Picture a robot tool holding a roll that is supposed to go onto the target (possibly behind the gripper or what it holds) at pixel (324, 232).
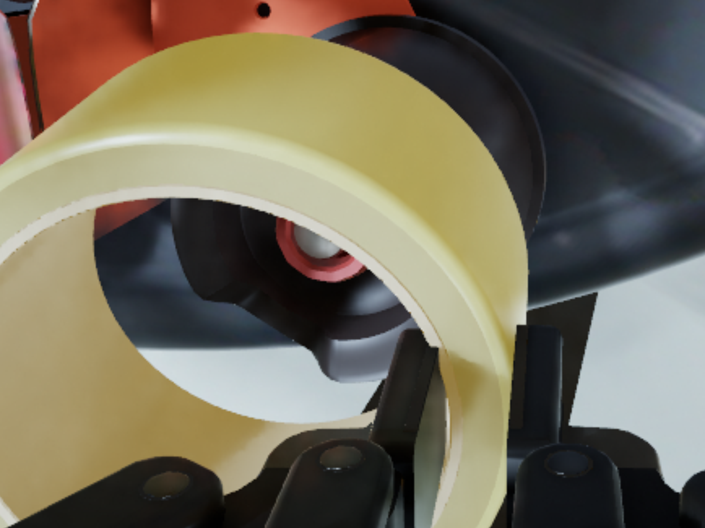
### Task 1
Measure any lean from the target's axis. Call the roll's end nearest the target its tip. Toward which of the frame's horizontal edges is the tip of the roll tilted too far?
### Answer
Toward the top edge

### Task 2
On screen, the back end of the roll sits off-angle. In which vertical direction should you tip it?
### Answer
Up

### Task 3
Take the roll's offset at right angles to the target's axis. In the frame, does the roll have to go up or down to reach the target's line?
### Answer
It has to go up in the frame.

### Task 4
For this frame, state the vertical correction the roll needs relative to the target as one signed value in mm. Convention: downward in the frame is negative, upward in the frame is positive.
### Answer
+3 mm

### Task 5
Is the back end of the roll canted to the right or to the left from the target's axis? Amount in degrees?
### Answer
7 degrees right

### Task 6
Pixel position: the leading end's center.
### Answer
[283, 264]

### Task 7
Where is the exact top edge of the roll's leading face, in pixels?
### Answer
[261, 30]

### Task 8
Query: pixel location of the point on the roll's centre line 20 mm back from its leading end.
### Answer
[256, 319]

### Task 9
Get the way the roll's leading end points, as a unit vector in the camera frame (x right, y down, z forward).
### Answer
[0.02, -0.33, 0.94]

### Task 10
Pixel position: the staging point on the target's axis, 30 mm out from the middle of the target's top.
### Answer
[267, 284]

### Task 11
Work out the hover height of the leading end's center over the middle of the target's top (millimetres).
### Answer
13

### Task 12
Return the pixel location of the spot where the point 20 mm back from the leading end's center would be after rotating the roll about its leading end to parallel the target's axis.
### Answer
[241, 302]

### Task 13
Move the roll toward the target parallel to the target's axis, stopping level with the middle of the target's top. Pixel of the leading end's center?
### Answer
[306, 244]

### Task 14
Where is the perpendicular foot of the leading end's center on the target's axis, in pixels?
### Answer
[303, 252]

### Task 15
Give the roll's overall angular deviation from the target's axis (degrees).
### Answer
12
